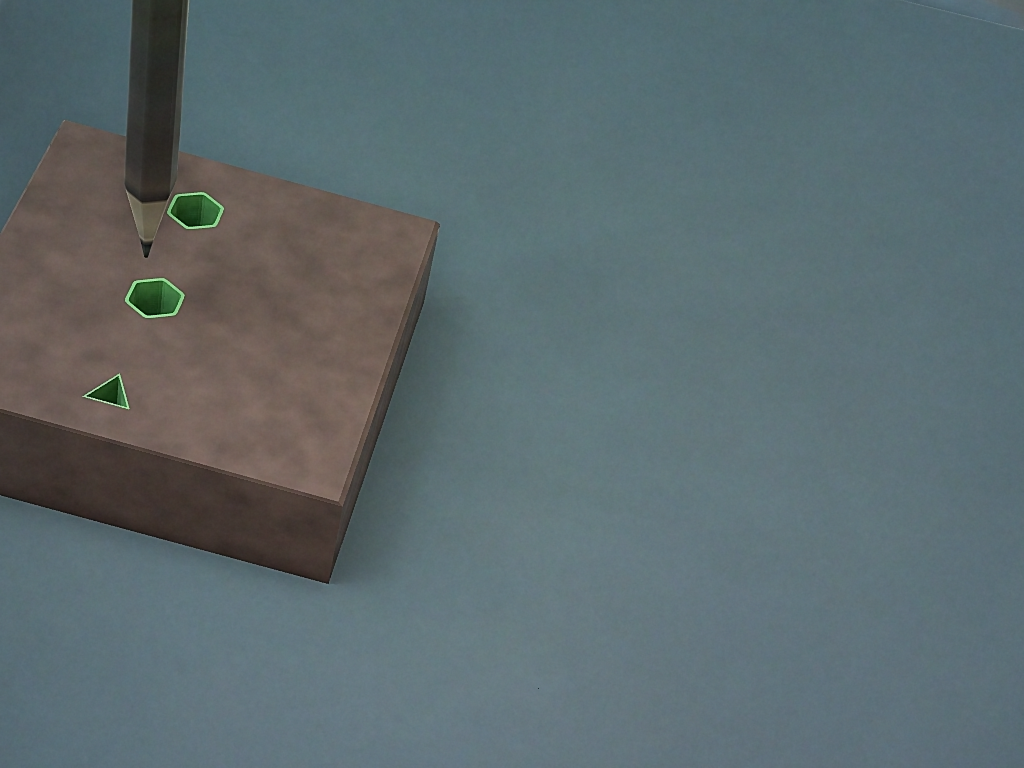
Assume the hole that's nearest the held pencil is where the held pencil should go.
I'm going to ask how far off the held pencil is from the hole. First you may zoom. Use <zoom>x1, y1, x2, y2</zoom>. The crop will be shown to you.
<zoom>0, 100, 270, 370</zoom>
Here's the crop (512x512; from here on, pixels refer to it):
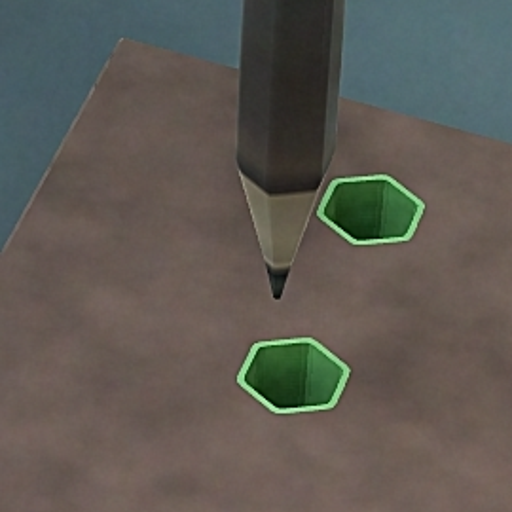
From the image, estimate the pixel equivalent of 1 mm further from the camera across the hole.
9.4
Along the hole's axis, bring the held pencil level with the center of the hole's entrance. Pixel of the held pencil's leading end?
(272, 367)
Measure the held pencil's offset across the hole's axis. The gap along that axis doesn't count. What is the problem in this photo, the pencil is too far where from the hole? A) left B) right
A
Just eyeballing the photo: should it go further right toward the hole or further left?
It should go further right.
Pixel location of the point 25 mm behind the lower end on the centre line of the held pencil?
(291, 50)
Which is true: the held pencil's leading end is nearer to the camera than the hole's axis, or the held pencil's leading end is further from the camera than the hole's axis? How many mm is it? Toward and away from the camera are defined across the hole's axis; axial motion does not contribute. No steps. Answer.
further, 0.6 mm
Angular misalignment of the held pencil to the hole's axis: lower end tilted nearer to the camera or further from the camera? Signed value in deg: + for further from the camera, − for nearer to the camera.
0
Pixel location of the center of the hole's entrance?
(293, 375)
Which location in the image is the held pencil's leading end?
(277, 296)
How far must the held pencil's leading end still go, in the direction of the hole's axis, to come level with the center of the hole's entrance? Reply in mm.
7.8 mm
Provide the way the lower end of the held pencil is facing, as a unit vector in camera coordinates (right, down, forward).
[-0.16, 0.66, 0.73]
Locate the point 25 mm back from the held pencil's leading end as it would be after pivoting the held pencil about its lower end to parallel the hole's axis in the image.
(294, 49)
